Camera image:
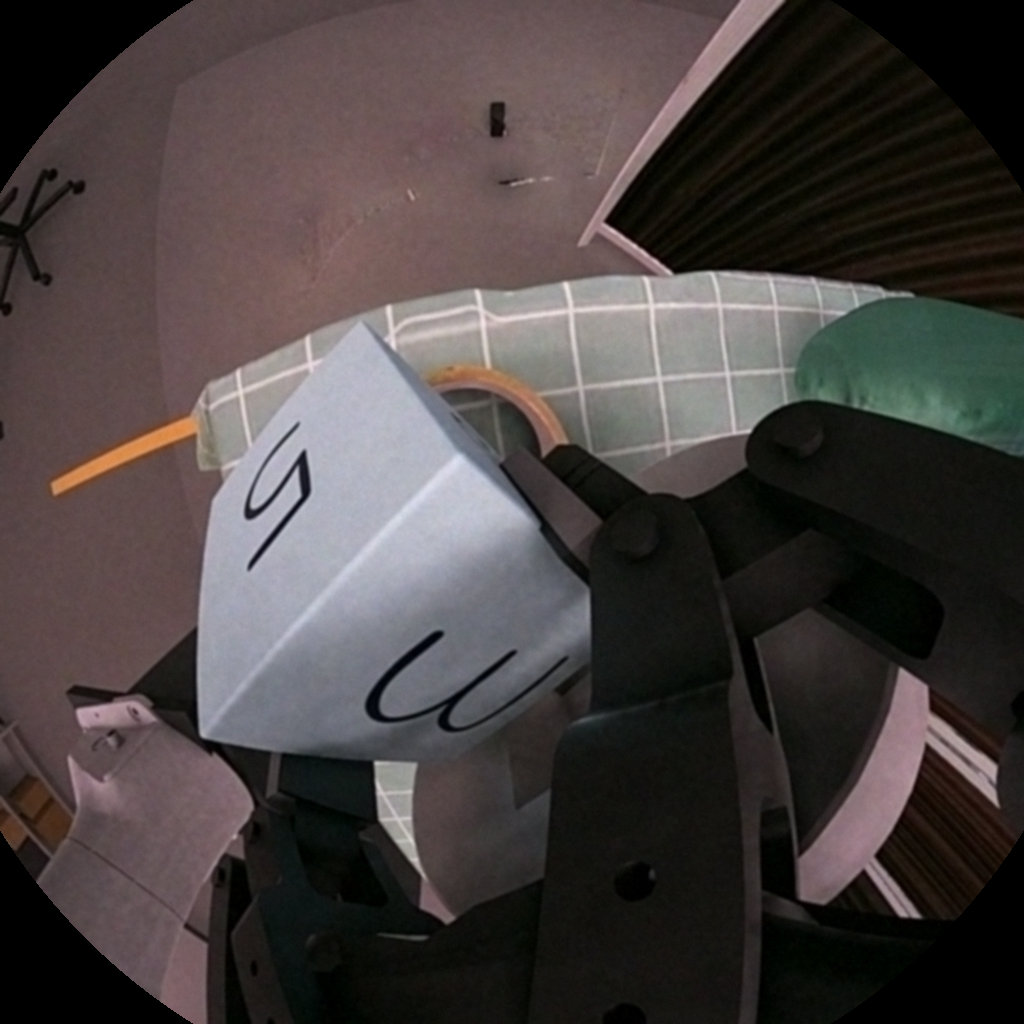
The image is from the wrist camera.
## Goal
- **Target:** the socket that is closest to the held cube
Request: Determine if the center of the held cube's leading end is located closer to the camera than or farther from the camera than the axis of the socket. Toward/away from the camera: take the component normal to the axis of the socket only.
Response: Farther
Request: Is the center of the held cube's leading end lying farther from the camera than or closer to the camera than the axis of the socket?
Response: Farther
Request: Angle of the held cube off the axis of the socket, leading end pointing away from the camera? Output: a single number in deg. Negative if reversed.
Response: 34
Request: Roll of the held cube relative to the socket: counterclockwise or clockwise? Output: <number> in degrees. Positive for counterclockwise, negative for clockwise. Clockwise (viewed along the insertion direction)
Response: -1
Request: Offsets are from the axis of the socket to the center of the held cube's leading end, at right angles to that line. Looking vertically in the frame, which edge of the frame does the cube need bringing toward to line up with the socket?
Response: The top edge
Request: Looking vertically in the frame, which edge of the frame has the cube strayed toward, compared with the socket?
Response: The bottom edge
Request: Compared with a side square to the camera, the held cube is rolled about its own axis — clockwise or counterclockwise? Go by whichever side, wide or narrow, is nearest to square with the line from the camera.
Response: Clockwise
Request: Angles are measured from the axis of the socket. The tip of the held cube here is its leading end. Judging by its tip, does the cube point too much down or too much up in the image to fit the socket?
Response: up
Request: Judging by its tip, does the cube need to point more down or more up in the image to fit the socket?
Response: down
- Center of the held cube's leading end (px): (479, 601)
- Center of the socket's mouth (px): (586, 641)
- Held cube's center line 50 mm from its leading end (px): (345, 529)
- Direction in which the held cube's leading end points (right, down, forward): [0.51, 0.45, 0.73]
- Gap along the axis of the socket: 25.1 mm
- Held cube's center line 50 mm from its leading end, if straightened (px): (345, 488)
